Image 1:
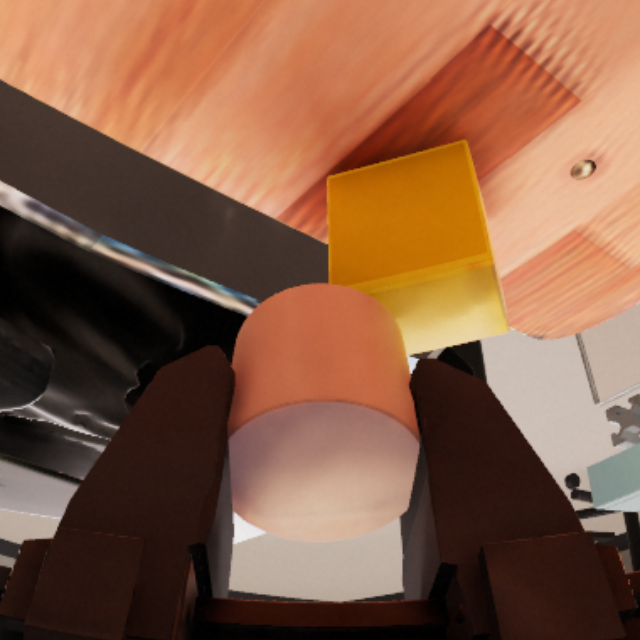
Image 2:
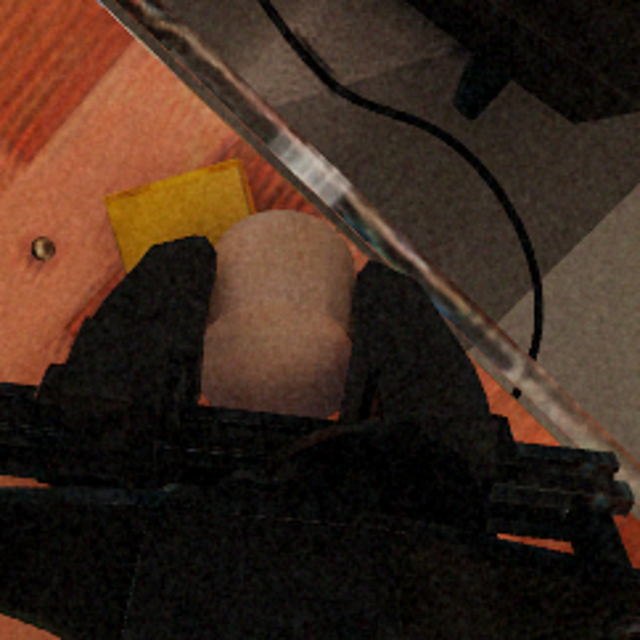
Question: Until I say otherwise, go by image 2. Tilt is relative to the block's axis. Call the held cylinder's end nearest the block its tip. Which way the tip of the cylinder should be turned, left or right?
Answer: It should be turned to the left.
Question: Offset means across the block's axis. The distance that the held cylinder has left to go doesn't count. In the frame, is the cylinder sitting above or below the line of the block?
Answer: Below
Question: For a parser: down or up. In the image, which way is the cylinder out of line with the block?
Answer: down
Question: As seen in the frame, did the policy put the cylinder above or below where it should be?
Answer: Below
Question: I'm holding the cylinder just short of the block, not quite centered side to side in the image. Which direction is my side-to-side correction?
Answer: Leftward.
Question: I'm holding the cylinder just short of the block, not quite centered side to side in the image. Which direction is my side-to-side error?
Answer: Rightward.
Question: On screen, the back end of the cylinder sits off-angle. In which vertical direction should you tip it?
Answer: Up
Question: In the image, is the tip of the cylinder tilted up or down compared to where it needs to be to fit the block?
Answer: up
